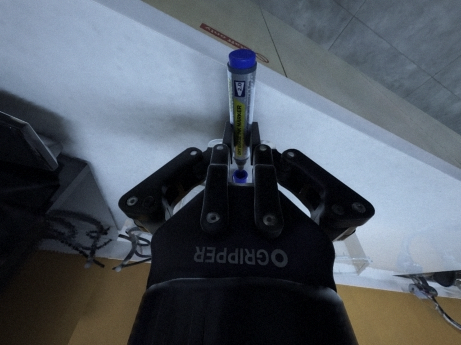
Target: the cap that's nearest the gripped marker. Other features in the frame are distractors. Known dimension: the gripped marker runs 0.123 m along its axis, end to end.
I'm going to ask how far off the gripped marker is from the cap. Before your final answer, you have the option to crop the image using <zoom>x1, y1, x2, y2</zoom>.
<zoom>190, 140, 290, 240</zoom>
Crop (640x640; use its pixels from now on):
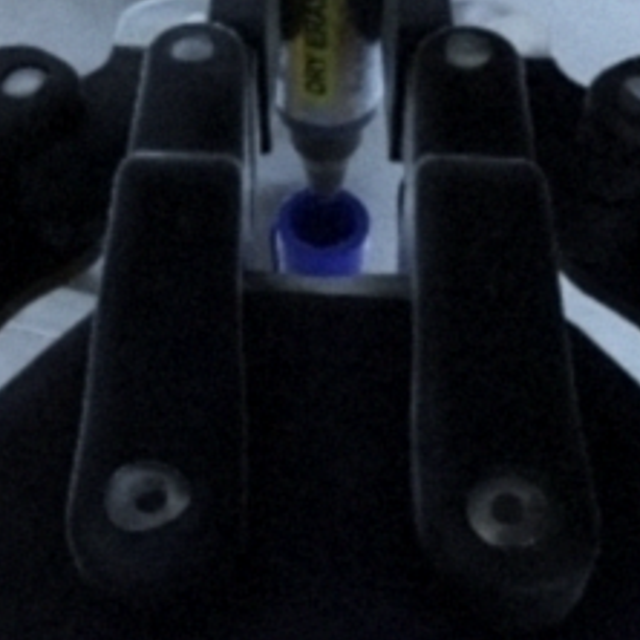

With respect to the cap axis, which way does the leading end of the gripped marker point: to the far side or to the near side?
far side

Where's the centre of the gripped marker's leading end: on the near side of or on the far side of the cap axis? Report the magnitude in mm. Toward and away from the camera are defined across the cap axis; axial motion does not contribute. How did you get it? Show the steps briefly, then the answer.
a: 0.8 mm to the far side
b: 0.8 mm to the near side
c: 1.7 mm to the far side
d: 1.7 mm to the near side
Leading end at (324, 201), cap at (323, 220)
Gap along the axis ≈ 8.0 mm
Pushed straight in, it lands at (324, 227)
Its miss has a component of 7.0 px to the near side
Scale that way ≈ 4.03 px/mm
Offset = 7.0 / 4.03 = 1.7 mm
=> d

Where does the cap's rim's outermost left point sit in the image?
(288, 219)

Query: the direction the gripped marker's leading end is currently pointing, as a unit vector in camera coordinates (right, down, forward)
[0.04, 0.57, 0.82]

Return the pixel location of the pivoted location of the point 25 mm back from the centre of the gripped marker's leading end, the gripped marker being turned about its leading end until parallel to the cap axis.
(326, 110)

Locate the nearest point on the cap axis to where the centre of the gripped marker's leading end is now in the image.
(323, 194)
